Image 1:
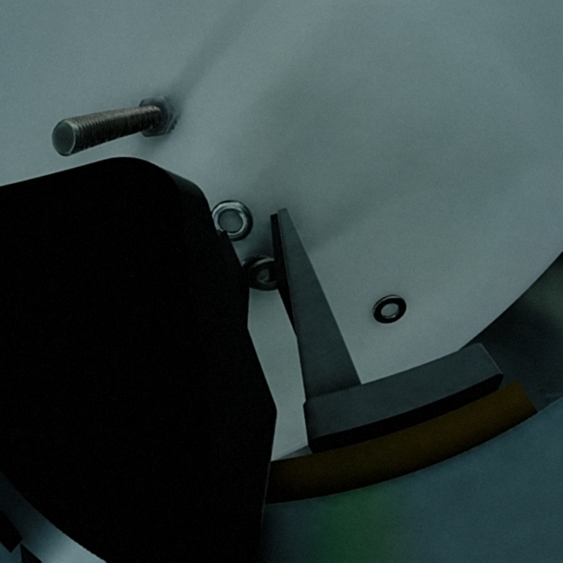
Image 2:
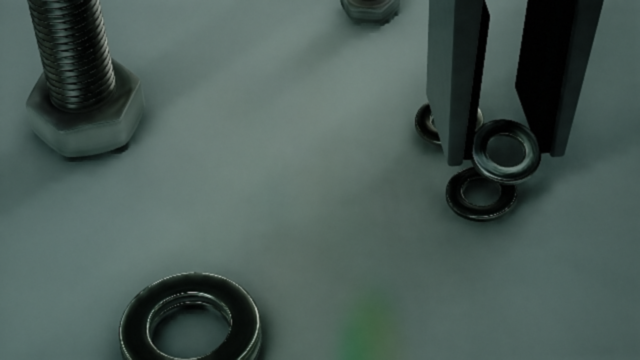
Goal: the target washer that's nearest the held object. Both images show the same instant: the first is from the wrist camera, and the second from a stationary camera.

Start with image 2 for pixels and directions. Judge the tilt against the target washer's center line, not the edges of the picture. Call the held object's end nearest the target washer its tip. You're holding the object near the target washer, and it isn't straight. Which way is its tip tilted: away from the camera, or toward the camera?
away
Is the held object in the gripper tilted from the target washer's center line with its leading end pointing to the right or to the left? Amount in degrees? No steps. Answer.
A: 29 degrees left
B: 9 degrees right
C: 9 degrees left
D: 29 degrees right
C
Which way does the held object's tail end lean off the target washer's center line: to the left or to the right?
right
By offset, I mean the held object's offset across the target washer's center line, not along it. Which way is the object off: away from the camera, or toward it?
away
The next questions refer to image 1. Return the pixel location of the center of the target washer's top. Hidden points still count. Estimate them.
(258, 273)
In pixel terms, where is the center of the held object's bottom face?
(268, 274)
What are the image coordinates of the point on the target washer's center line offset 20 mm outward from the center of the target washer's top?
(254, 299)
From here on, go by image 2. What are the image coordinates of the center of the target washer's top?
(481, 190)
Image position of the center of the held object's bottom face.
(504, 153)
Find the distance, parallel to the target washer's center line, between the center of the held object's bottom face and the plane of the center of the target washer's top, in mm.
9.2 mm
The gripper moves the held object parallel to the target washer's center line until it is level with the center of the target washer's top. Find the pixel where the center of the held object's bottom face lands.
(503, 176)
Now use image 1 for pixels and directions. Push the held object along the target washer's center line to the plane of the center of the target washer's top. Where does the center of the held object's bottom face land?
(269, 263)
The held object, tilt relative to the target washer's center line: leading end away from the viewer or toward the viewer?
toward
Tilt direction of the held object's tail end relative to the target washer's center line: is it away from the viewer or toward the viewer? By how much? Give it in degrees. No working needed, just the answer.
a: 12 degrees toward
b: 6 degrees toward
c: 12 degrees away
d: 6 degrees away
c
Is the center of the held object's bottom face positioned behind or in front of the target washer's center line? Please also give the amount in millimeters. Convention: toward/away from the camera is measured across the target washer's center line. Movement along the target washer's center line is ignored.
6.6 mm in front
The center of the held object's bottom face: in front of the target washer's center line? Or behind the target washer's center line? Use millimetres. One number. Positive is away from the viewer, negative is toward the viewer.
-6.6
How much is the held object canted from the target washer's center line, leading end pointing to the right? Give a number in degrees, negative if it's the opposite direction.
-11
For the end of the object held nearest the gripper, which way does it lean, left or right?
right
